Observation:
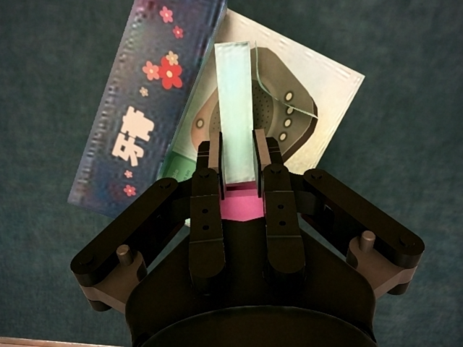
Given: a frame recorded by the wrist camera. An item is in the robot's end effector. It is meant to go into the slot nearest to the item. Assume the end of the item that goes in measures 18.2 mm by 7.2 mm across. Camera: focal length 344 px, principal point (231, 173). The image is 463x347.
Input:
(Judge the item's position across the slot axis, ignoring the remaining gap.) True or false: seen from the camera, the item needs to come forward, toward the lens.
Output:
False
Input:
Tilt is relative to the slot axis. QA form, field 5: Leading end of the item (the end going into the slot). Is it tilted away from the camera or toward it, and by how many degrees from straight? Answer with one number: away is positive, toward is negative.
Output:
5.8°
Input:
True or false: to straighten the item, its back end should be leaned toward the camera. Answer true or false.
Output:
false
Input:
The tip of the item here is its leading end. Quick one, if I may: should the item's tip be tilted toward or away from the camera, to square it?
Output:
Toward
